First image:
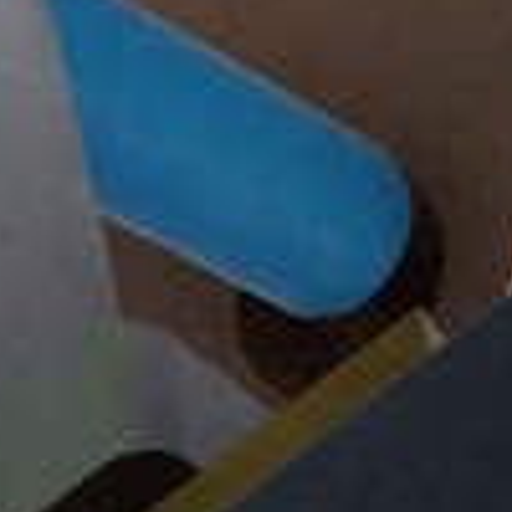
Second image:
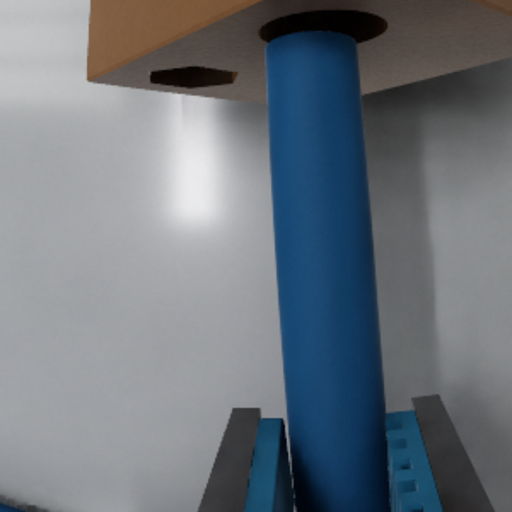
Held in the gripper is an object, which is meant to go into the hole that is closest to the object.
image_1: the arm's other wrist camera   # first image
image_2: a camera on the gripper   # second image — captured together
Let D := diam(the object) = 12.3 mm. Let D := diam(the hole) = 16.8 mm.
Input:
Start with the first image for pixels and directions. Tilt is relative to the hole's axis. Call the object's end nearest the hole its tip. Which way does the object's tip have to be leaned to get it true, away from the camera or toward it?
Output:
Toward

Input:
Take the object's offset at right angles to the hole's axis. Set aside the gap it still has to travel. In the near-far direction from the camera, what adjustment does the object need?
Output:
Move it nearer the camera.

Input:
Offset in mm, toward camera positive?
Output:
-1.3 mm

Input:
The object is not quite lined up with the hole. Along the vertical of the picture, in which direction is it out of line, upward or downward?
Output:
Upward

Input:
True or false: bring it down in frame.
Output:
True
